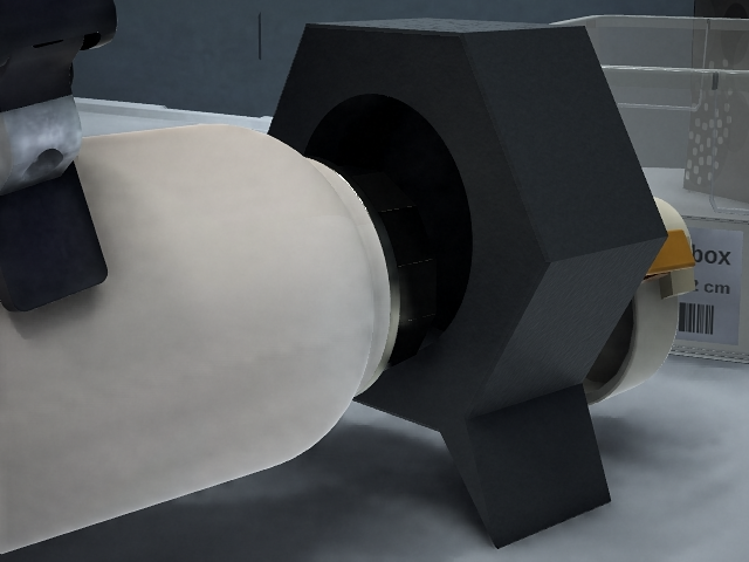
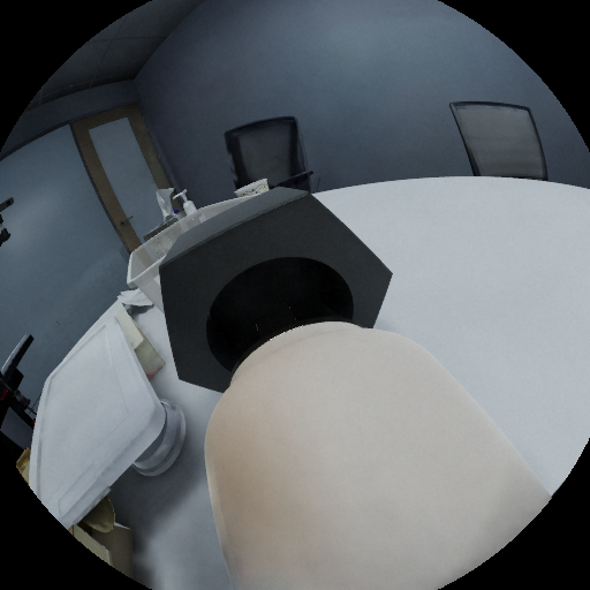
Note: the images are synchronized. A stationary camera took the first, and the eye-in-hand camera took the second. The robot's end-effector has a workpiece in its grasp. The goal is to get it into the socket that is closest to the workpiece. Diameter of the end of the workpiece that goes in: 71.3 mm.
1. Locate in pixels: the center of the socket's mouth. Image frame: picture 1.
(378, 225)
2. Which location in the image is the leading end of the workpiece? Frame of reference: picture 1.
(365, 268)
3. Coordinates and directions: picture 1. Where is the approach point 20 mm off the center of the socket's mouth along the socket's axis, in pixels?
(323, 235)
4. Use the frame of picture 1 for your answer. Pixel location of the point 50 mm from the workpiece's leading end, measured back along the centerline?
(220, 299)
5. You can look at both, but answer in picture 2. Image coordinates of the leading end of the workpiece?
(294, 352)
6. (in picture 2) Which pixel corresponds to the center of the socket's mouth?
(285, 330)
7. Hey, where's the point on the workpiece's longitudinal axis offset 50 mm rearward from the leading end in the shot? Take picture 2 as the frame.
(335, 441)
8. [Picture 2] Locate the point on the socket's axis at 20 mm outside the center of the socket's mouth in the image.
(297, 359)
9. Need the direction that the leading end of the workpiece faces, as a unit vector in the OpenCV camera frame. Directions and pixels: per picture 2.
[-0.30, -0.48, 0.82]
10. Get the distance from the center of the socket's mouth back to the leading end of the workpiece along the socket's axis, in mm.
4 mm
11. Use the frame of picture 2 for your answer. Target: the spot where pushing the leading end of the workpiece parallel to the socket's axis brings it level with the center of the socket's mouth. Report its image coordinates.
(291, 346)
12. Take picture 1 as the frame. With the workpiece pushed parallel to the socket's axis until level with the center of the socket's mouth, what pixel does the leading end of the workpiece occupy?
(375, 266)
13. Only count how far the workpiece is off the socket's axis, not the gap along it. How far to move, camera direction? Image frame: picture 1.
4 mm toward the camera.
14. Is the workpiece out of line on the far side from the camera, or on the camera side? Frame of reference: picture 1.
On the far side from the camera, 4 mm.
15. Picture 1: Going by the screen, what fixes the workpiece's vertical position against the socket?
Bring it higher
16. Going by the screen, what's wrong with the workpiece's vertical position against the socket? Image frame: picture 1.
It's low
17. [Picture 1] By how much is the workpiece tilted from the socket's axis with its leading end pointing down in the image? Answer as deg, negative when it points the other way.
0
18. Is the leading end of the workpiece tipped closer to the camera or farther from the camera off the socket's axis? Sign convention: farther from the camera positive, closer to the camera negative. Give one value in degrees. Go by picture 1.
0
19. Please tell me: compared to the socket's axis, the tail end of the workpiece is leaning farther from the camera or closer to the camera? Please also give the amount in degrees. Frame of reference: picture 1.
0 deg
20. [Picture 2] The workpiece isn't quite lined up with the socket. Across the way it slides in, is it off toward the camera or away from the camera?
away
